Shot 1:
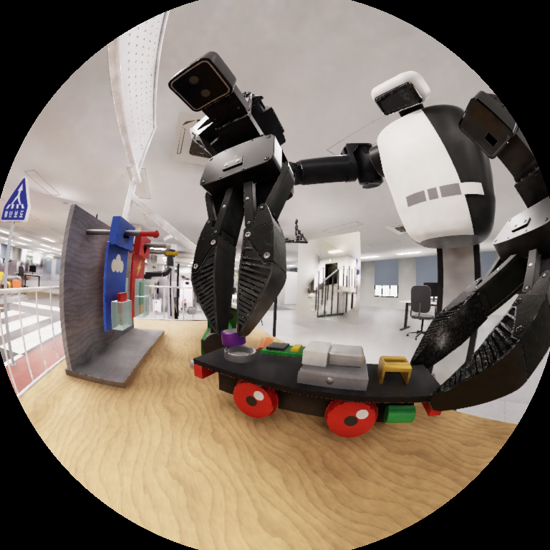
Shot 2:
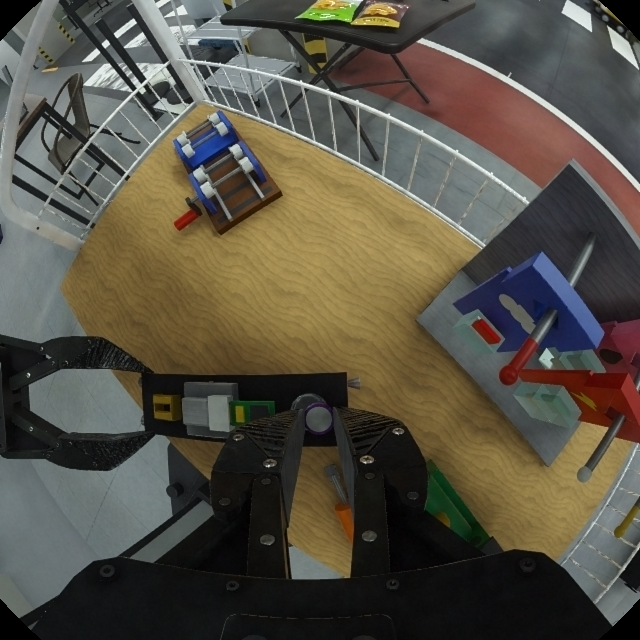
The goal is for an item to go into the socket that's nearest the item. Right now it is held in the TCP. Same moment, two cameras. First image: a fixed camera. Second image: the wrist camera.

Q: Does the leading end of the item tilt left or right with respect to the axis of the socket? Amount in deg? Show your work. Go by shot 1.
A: Leading end at x=234, y=343
10 mm back along its center line: x=232, y=330
If it were straight, that would be at x=234, y=330
The difference has a component of 1.6 px left
At about 1.35 px/mm, that's 1.6 / 1.35 = 1.2 mm
Its tail end leans asin(1.2 / 10) = 7° that way, so its leading end points right
Final answer: Right, 7°
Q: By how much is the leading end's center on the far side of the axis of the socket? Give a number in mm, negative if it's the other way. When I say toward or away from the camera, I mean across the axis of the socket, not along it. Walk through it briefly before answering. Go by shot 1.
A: Shot 1: leading end at x=234, y=343, socket at x=240, y=349
Shot 2: leading end at x=319, y=416, socket at x=308, y=412
Let g be the gap along the axis, d the offset away from shot 1's camera, and s the offset to the right in shot 1
s ≈ -4.4 mm
In shot 1 it looks 4.7 mm out along the axis: 0.94 g + 0.33 d + 0.01 s = 4.7
In shot 2 it looks 6.4 mm across the axis (right is positive): 0.97 d - 0.25 s = 6.4
Solving: g = 3.1 mm, d = 5.5 mm
Final answer: +5.5
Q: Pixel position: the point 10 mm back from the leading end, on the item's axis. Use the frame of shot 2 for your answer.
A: x=318, y=419
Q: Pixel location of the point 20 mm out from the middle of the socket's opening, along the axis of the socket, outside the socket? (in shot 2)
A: x=303, y=418
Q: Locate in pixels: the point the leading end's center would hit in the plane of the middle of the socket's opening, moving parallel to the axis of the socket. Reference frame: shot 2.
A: x=319, y=415
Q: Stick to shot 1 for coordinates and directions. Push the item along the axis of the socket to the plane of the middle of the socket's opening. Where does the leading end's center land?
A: x=234, y=347
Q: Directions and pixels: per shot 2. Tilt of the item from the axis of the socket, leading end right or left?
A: Left
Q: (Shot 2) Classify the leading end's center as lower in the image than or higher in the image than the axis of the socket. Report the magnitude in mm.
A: Lower, 1.9 mm
